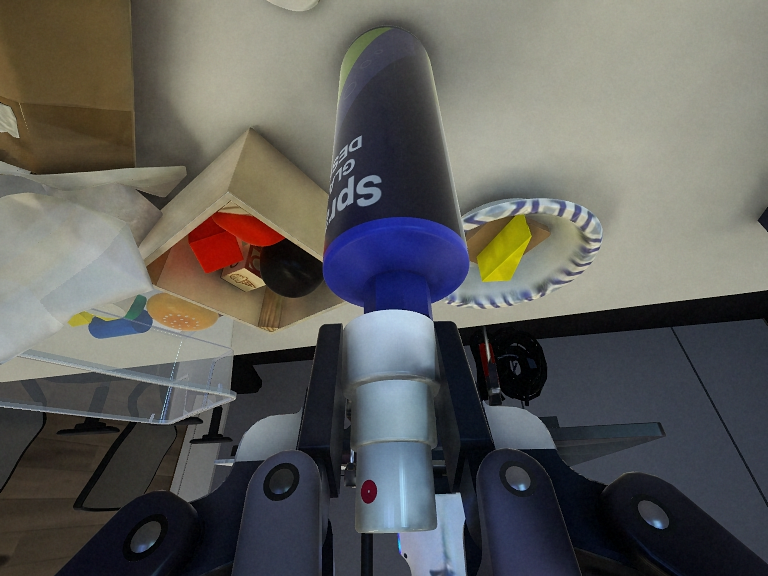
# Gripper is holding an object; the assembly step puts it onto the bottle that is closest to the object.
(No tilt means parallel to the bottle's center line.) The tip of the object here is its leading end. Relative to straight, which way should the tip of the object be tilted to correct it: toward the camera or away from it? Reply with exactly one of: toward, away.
toward
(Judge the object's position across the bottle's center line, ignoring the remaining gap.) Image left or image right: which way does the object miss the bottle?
Image left
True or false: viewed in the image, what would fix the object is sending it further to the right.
True
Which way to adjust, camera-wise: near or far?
Far.
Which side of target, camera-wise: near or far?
Near.
